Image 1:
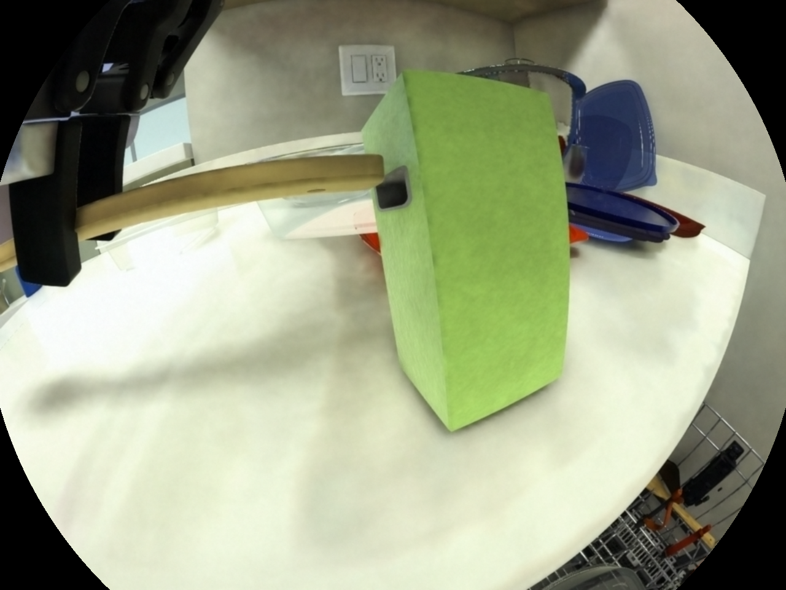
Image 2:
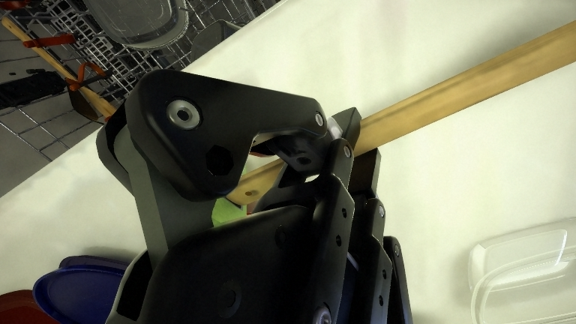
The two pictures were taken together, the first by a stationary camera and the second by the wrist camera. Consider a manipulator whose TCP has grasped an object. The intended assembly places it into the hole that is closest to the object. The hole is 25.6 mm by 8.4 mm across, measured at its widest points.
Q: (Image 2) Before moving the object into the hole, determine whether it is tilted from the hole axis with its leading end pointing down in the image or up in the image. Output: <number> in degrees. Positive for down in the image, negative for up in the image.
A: -2
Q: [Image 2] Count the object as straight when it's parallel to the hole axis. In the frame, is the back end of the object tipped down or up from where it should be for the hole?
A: down
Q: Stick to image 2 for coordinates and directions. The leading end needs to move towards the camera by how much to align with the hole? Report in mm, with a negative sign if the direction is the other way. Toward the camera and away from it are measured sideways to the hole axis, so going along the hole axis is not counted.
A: -6.3
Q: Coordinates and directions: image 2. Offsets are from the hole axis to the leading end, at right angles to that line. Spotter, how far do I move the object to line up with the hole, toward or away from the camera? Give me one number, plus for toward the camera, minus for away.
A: -6.3 mm
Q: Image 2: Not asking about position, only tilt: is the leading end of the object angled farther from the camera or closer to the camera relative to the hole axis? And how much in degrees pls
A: Farther, 6°
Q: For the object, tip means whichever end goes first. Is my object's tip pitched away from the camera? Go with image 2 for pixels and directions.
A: Yes.
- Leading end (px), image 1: (375, 174)
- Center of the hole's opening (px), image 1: (389, 192)
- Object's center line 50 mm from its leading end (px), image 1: (175, 197)
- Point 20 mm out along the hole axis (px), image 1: (315, 204)
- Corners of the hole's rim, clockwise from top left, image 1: (375, 184), (403, 168), (408, 203), (379, 210)
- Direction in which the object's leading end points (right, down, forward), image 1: [0.93, -0.15, 0.34]
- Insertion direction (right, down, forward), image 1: [0.94, -0.23, 0.26]
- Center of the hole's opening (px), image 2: (230, 196)
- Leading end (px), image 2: (230, 196)
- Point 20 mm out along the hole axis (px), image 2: (252, 185)
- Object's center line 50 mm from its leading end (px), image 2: (291, 169)
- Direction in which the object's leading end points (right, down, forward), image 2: [-0.84, 0.40, 0.36]
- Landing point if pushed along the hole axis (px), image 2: (225, 199)
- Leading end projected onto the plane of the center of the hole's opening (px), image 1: (391, 172)
